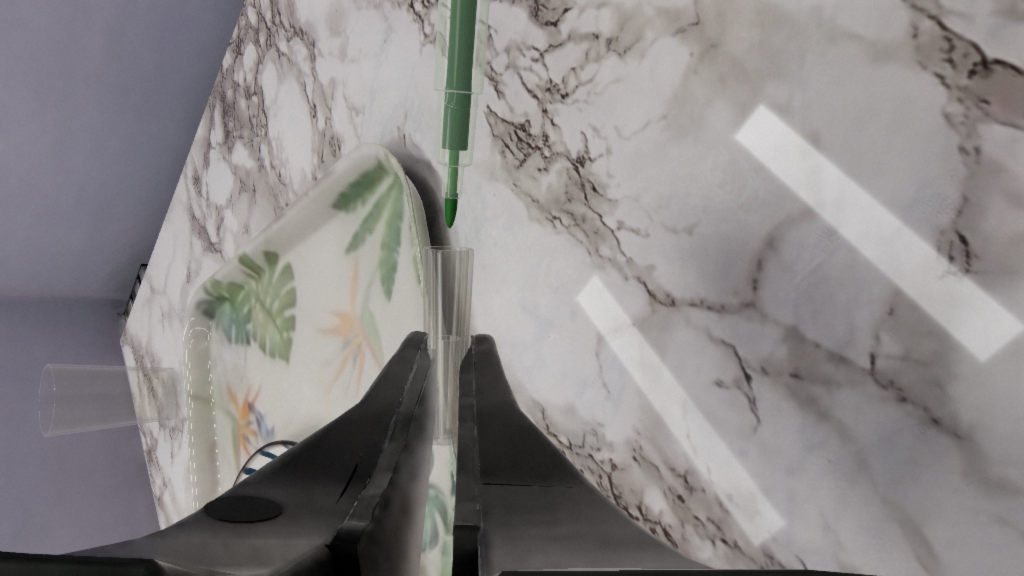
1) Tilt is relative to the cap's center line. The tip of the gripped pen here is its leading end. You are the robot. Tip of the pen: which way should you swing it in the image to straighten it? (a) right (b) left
a
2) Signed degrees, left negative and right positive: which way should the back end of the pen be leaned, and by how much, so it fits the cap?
-2°
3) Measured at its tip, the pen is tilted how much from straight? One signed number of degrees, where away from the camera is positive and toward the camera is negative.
+6°
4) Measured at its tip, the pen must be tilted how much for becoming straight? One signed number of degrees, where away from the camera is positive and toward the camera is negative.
-6°
